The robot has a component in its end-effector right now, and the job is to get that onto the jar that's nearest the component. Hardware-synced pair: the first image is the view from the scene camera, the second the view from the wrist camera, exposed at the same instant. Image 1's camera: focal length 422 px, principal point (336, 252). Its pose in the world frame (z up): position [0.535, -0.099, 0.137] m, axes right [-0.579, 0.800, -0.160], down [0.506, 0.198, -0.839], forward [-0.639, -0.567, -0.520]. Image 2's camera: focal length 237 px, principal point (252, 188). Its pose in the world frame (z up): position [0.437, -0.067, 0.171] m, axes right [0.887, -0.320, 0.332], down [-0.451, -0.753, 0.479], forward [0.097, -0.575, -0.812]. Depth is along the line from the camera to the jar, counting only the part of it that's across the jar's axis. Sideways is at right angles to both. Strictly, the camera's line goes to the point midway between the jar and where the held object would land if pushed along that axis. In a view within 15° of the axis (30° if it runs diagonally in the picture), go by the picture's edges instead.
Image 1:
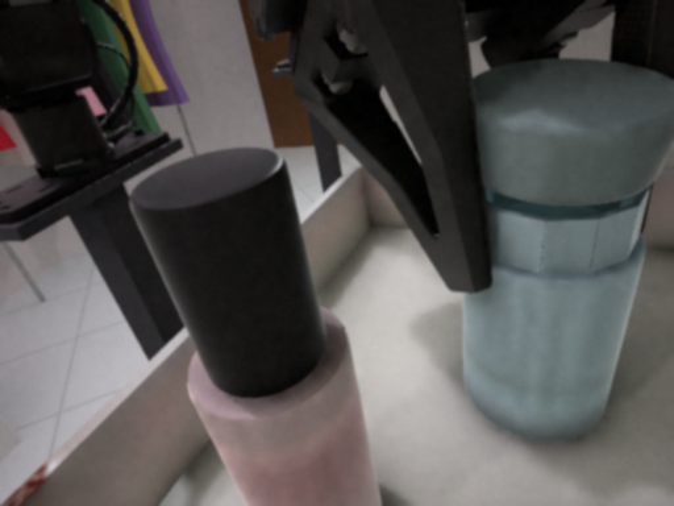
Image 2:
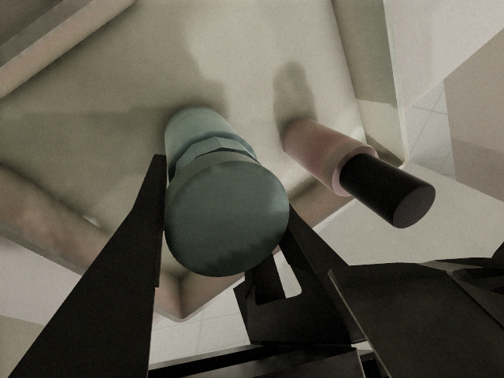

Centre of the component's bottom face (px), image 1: (549, 157)
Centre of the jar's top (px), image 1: (553, 183)
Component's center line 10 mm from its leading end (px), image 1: (559, 115)
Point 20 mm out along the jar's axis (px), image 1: (563, 92)
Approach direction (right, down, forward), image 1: [0.16, 0.84, 0.52]
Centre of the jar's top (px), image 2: (223, 191)
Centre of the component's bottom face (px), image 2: (221, 205)
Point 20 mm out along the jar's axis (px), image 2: (238, 221)
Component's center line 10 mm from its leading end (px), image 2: (228, 216)
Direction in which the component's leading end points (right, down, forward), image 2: [-0.36, -0.35, 0.86]
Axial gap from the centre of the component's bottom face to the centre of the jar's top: 4.8 mm
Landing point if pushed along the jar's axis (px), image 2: (218, 198)
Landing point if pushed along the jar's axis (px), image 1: (547, 177)
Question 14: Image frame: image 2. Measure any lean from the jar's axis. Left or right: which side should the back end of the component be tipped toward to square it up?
Left
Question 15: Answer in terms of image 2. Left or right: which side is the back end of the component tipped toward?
Right
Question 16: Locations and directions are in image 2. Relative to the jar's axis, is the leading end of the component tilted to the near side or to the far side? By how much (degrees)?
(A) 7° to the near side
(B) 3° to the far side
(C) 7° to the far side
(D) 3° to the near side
C
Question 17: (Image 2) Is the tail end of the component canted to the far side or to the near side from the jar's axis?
Near side
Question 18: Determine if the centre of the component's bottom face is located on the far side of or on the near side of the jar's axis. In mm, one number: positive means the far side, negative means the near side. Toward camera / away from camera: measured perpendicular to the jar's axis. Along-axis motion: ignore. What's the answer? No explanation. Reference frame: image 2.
2.1
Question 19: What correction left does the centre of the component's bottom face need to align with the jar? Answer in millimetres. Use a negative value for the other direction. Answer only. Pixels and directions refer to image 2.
-3.0
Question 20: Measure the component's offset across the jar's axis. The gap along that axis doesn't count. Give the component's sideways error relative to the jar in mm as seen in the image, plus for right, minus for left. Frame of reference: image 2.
-3.0 mm
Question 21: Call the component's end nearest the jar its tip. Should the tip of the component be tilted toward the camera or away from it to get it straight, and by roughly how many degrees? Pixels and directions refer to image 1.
Toward the camera, 6°
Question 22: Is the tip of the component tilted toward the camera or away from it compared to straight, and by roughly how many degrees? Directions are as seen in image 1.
Away from the camera, 6°
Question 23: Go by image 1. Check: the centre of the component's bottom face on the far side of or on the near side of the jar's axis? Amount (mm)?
3.4 mm to the far side
